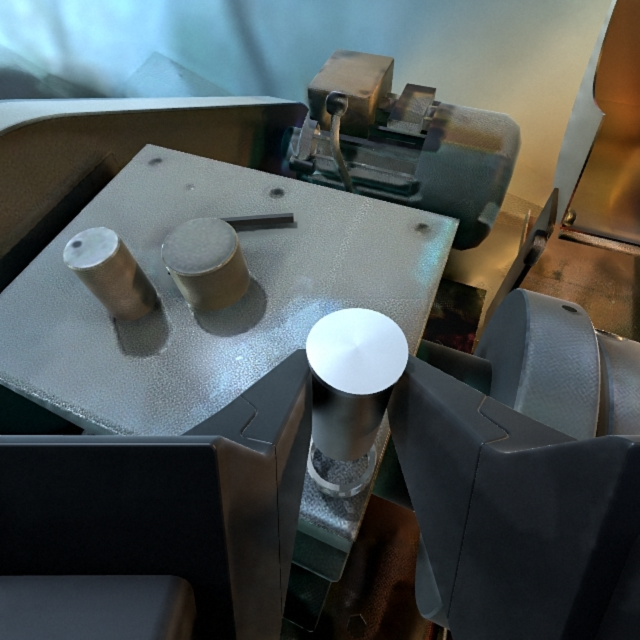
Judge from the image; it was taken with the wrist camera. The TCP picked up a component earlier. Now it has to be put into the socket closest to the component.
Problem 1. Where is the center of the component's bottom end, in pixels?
[343, 429]
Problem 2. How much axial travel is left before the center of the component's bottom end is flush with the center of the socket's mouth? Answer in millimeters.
Hard to tell when looking along the axis: about 16 to 32 mm. A side view would help.
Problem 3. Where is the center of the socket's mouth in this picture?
[340, 453]
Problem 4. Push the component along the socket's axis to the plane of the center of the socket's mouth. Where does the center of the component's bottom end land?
[343, 446]
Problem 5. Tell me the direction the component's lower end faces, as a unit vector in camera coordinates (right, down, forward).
[-0.02, 0.60, 0.80]
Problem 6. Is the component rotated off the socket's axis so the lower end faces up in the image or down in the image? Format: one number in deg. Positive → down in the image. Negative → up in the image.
5
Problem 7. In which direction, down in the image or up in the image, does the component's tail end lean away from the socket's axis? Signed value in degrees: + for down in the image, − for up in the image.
-5
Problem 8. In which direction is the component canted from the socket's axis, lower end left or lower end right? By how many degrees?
4 deg left
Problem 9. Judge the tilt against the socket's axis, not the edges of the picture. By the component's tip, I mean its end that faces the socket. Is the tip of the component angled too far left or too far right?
Too far left
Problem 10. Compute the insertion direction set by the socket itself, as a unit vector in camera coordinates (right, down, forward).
[0.05, 0.52, 0.85]
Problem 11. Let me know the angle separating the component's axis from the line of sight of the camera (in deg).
22
